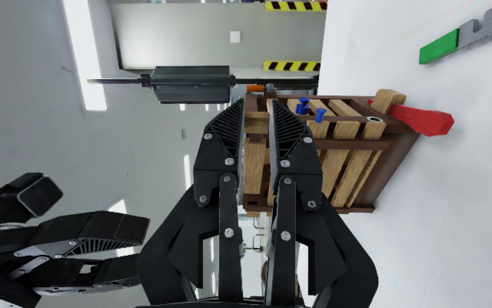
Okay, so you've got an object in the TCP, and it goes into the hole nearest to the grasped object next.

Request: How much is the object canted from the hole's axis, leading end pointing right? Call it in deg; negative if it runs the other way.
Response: -1
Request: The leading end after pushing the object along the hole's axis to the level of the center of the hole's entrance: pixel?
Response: [251, 201]
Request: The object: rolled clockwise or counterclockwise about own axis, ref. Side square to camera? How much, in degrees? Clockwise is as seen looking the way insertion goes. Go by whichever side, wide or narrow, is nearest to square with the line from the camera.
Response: Hard to tell from this view: probably between 8° clockwise and 29° counterclockwise. A closer look or another angle would help.
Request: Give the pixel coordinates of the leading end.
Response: [251, 194]
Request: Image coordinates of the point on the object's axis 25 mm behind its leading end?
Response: [252, 185]
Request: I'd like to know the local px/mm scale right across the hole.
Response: 0.7
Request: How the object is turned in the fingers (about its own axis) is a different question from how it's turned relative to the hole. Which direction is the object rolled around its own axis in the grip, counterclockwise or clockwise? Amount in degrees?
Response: Hard to tell from this view: probably between 18° clockwise and 19° counterclockwise. A closer look or another angle would help.
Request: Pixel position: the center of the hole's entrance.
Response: [252, 203]
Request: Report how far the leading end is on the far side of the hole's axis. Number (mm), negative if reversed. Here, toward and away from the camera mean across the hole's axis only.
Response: 2.6
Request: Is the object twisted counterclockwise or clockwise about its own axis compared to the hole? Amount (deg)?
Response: Unclear from this view: somewhere between 32° clockwise and 5° counterclockwise. A closer look or another angle would help.
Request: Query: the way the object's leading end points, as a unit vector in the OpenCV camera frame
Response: [0.00, 0.66, 0.76]
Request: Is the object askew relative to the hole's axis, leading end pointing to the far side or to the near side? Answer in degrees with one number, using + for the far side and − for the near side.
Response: 14
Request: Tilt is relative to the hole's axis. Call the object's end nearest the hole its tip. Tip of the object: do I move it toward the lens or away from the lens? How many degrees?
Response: Toward the lens, 14°
